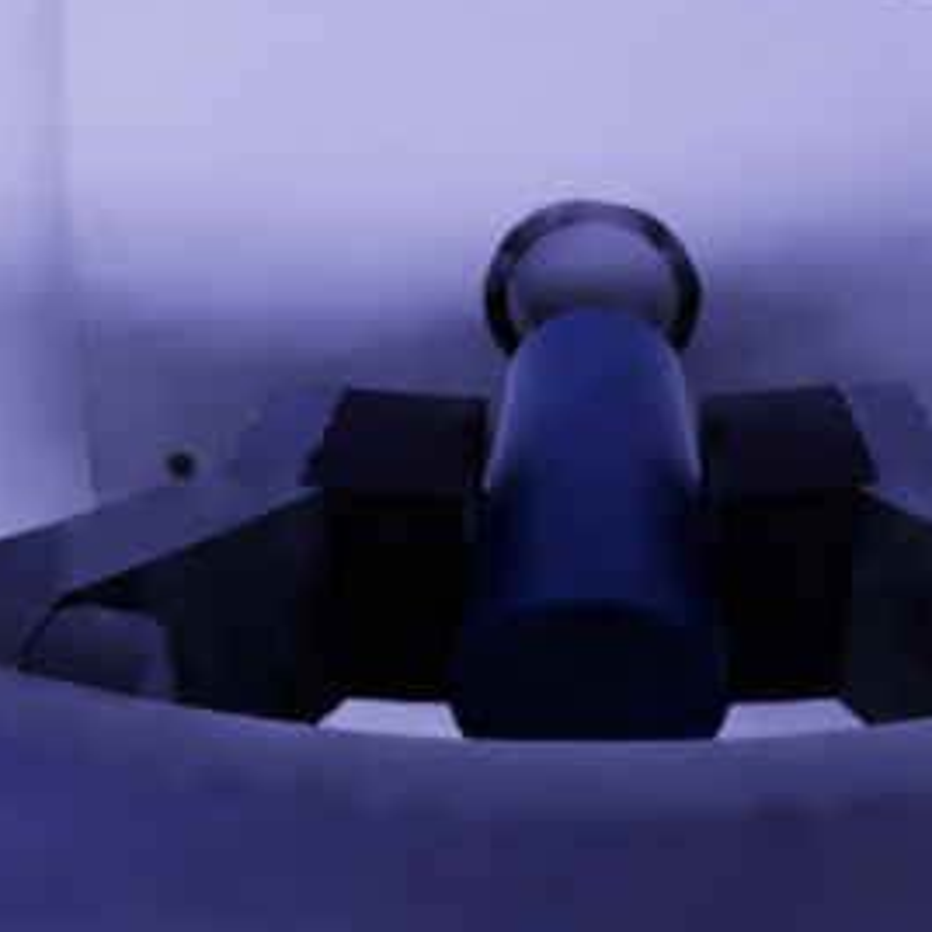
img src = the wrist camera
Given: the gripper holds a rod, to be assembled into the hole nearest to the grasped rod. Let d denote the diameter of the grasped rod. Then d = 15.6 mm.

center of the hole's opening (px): [592, 301]
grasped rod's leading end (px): [595, 381]
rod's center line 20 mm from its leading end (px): [593, 482]
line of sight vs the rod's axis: 24°
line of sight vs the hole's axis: 20°
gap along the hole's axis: 13.4 mm
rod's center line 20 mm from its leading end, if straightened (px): [595, 478]
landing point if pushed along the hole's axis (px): [595, 331]
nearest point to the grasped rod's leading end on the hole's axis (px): [592, 348]
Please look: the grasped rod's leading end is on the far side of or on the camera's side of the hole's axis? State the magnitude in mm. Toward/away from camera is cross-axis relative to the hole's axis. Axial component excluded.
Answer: 3.5 mm to the far side
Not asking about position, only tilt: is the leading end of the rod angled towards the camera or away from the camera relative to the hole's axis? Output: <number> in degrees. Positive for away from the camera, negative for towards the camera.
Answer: -1
